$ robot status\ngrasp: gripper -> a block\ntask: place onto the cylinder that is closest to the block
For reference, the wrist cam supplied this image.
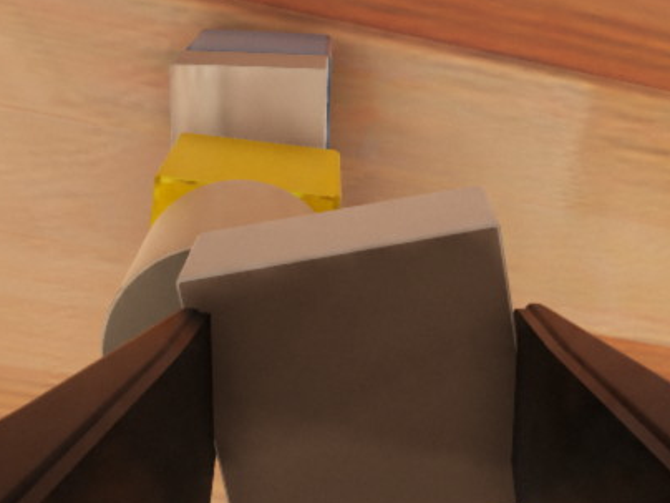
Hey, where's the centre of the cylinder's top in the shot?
[222, 354]
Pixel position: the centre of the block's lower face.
[365, 337]
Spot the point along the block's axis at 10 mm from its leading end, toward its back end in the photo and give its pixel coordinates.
[366, 378]
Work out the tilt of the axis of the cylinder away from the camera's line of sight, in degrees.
26.1°
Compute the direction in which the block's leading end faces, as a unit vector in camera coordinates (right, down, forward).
[-0.10, -0.24, 0.97]
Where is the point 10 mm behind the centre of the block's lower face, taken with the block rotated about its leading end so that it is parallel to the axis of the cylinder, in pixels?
[368, 380]
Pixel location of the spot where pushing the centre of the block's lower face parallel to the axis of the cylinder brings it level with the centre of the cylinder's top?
[360, 261]
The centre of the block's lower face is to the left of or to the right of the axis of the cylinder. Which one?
right
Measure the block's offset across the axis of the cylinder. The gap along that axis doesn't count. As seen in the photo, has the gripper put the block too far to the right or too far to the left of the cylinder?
It has put it too far to the right.
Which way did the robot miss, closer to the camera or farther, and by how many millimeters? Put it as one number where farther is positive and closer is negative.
-14.3 mm
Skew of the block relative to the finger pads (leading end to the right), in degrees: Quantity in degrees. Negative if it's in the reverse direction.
-0.3
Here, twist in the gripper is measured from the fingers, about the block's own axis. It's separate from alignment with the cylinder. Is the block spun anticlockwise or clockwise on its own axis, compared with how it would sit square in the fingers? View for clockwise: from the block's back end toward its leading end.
anticlockwise
